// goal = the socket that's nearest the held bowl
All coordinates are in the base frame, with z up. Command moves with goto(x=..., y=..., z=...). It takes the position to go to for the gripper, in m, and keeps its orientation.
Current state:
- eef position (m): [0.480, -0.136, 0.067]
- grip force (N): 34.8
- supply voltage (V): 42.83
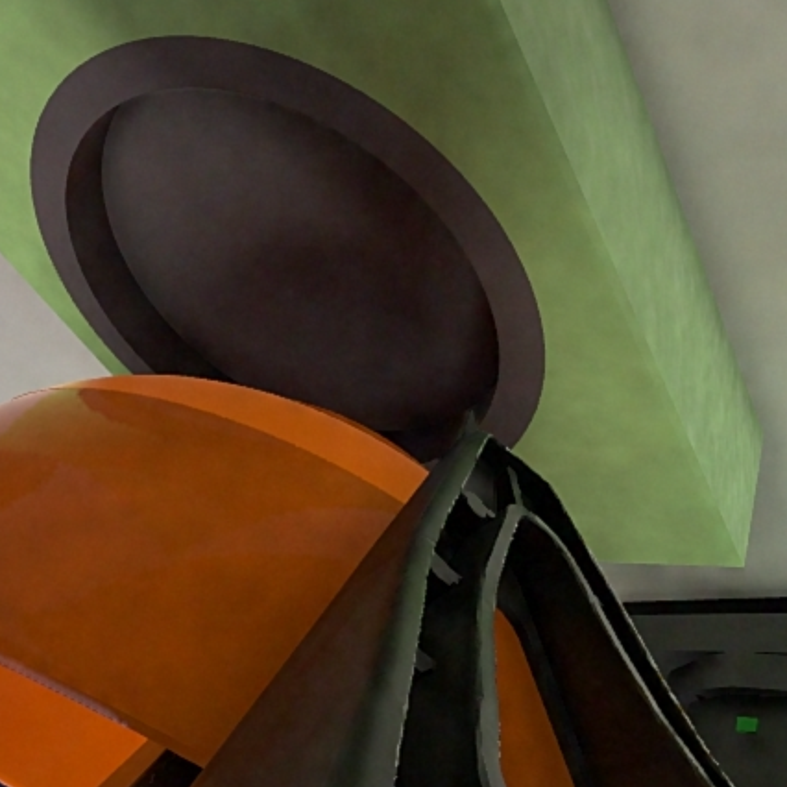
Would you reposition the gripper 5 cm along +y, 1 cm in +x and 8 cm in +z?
goto(x=0.490, y=-0.086, z=0.147)

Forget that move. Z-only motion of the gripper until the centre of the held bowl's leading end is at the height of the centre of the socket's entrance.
goto(x=0.480, y=-0.136, z=0.044)

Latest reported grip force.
34.8 N
